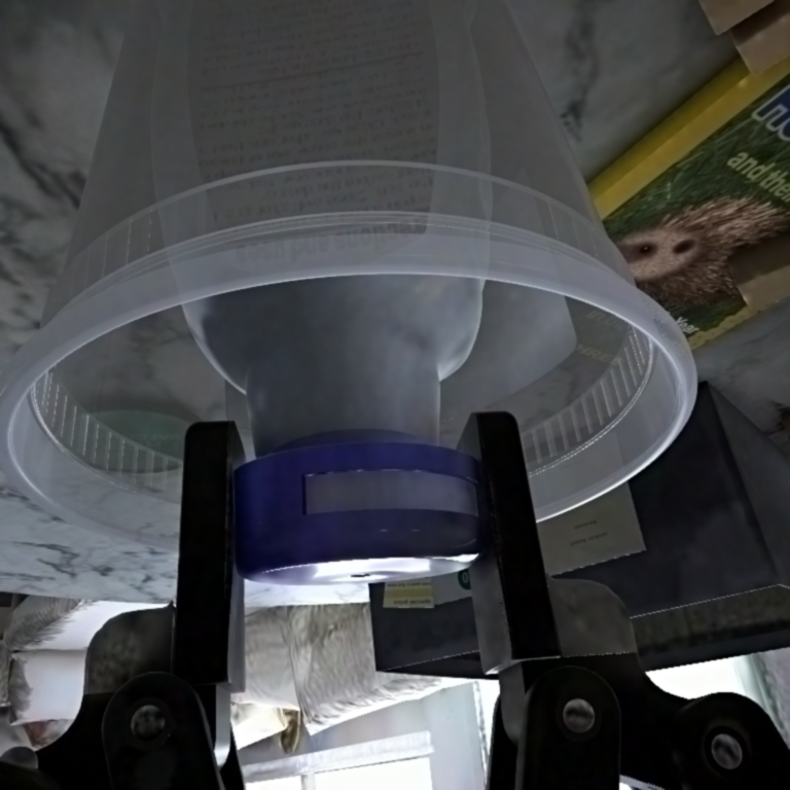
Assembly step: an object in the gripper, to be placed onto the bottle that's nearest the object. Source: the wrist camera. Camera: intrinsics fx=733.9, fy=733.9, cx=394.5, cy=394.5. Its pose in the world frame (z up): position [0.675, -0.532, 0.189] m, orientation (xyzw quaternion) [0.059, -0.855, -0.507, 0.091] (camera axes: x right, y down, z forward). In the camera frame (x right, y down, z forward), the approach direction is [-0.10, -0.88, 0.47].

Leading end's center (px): (355, 476)
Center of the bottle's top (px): (349, 467)
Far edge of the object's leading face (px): (357, 501)
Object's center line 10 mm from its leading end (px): (358, 538)
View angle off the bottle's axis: 67 degrees
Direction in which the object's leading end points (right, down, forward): [-0.06, -0.94, 0.33]
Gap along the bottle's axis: 0.0036 m
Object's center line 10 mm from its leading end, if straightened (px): (360, 536)
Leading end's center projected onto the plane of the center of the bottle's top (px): (354, 455)
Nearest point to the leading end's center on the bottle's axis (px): (350, 487)

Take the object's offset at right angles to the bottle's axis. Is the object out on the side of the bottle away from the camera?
No

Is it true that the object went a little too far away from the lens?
No

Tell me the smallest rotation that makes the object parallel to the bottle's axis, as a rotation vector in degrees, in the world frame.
[9, 0, 0]

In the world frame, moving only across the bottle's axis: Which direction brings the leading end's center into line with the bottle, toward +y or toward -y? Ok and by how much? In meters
+y, 0.0050 m

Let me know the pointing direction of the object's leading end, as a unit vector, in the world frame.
[0.00, -0.15, -0.99]

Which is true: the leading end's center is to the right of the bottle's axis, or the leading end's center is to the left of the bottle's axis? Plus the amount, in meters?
Right, 0.0010 m

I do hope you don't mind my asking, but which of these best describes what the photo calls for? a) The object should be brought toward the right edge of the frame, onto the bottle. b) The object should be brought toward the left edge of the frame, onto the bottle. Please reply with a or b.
b

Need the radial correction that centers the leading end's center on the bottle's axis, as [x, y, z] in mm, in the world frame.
[0.1, 5.0, 0.0]

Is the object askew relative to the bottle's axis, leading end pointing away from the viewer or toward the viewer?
Toward

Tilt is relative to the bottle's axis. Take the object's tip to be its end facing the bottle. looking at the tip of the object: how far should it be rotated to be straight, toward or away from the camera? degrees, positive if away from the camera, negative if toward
+9°
